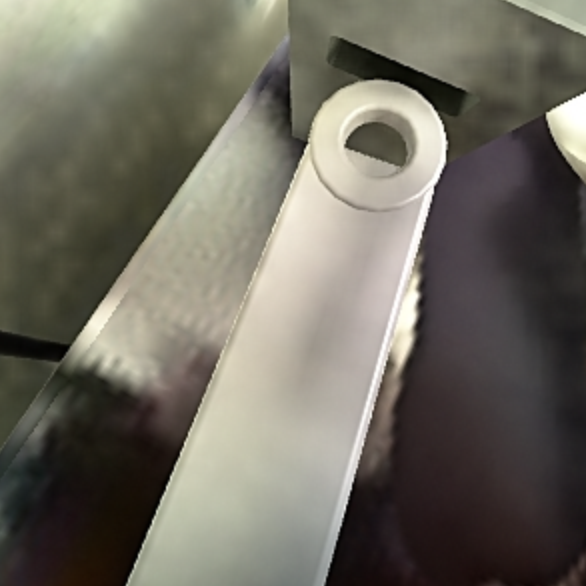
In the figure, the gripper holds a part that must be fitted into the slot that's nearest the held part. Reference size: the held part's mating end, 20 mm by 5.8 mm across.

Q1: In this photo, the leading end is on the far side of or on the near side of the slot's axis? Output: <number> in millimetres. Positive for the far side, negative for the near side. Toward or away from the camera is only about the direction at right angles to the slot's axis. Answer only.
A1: 2.2
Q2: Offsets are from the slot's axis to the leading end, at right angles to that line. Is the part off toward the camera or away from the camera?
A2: away from the camera
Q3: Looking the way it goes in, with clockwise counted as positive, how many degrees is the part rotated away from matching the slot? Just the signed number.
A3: -8
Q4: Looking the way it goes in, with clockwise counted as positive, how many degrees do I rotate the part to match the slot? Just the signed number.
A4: +8
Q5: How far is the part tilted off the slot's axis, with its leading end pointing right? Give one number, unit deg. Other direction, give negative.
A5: -1
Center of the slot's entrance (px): (399,79)
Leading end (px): (397,89)
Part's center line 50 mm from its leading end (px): (267,460)
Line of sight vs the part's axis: 63 degrees
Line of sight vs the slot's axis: 62 degrees
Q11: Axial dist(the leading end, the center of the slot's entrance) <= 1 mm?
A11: Yes
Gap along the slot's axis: 0.5 mm
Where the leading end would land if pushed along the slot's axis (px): (398,86)
